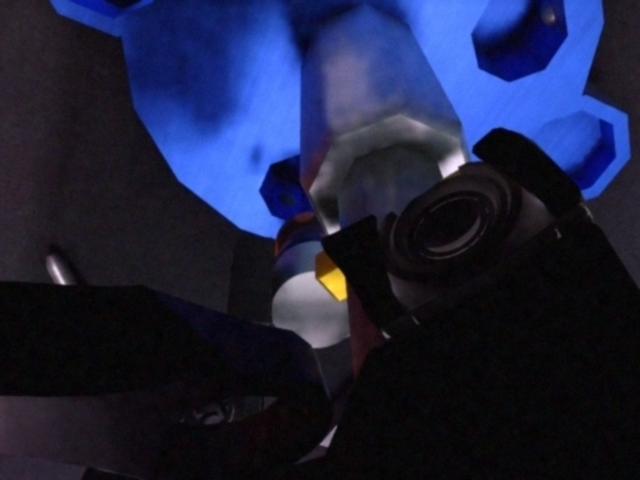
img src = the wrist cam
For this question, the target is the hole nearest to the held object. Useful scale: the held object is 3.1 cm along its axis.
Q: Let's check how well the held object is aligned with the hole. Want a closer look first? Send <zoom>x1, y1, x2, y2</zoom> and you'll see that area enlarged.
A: <zoom>130, 80, 490, 440</zoom>
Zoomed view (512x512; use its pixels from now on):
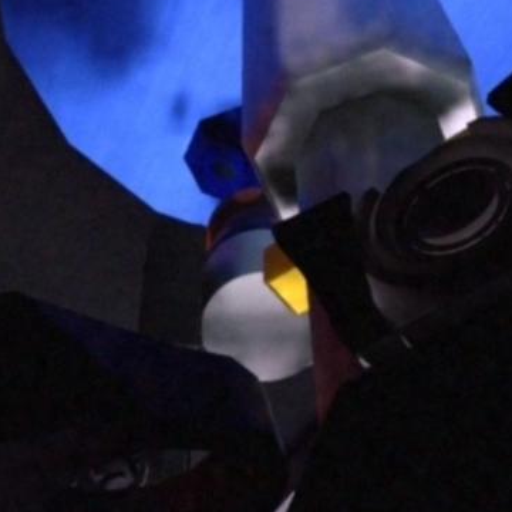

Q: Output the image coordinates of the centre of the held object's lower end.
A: x=258, y=231

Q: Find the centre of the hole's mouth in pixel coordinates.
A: x=242, y=157

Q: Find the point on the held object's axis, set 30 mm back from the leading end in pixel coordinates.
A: x=264, y=324

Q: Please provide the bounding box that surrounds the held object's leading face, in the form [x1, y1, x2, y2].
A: [206, 183, 310, 277]

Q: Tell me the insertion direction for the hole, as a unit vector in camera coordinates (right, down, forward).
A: [-0.02, -0.58, 0.81]

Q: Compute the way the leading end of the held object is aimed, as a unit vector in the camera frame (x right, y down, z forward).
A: [-0.04, -0.43, 0.90]

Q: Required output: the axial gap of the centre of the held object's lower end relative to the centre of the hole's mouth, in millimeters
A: 5.5 mm

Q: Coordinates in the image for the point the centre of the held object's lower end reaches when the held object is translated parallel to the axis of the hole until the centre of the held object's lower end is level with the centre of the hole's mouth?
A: x=258, y=213

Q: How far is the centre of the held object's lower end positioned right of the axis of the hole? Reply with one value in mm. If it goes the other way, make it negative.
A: 2.6

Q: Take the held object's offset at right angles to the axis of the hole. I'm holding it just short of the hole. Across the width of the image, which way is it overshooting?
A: To the right.

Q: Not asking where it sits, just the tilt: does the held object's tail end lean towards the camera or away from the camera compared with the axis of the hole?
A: towards

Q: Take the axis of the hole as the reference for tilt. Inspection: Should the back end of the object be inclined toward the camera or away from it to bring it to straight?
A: The back end should be inclined 10.4° away from the camera.

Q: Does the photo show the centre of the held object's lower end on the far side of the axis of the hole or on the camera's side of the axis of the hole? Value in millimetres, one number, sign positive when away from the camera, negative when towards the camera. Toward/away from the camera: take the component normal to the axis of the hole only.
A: 11.5
